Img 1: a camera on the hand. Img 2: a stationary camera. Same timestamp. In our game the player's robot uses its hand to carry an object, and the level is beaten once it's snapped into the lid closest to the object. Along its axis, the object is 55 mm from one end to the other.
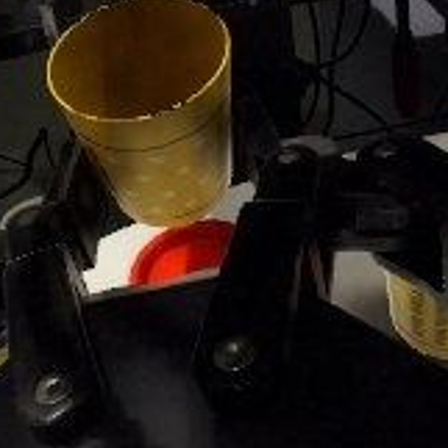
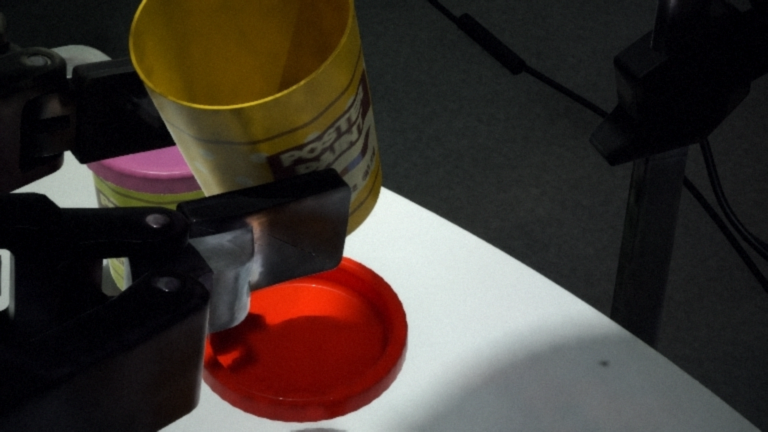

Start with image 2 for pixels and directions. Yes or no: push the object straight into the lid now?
No. Tilt the object's top 12.5° right and 8.6° away from the camera, pivoting on its lower end. Then slide it straight in.
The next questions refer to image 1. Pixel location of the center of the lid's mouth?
(197, 268)
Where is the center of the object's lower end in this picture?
(172, 180)
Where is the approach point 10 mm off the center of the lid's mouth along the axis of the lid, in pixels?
(192, 248)
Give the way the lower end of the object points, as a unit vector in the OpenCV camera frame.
[0.20, 0.63, 0.75]
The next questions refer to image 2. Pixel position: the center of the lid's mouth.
(299, 323)
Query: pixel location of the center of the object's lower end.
(300, 192)
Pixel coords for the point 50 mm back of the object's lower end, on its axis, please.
(247, 39)
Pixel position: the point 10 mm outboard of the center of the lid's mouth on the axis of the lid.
(299, 292)
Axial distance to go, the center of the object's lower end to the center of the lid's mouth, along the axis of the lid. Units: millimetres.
40.7 mm
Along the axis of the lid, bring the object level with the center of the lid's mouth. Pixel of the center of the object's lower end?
(300, 320)
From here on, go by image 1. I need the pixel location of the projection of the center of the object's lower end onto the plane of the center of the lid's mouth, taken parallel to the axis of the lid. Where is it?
(196, 267)
